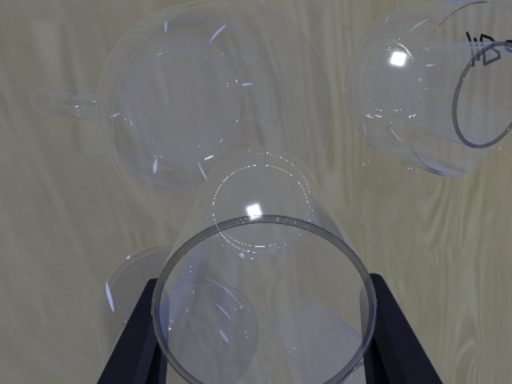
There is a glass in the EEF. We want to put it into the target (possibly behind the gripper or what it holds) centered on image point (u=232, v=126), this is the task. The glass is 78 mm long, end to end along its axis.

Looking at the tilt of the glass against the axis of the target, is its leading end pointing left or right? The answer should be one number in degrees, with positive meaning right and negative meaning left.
26
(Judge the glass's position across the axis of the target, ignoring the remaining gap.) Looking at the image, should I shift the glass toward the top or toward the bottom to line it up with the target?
Shift it toward the top of the image.
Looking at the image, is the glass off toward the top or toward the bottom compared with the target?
It's off toward the bottom of the image.
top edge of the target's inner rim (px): [230, 1]
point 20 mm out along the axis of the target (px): [253, 137]
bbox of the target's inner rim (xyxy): [113, 2, 328, 233]
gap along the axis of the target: 21.7 mm
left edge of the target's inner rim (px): [113, 139]
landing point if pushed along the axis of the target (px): [237, 185]
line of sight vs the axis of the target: 26 degrees
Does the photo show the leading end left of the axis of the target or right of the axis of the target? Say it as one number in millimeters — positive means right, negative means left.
2.0
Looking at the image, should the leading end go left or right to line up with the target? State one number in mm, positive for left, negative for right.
2.0
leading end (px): [260, 202]
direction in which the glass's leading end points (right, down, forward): [0.00, -0.34, 0.94]
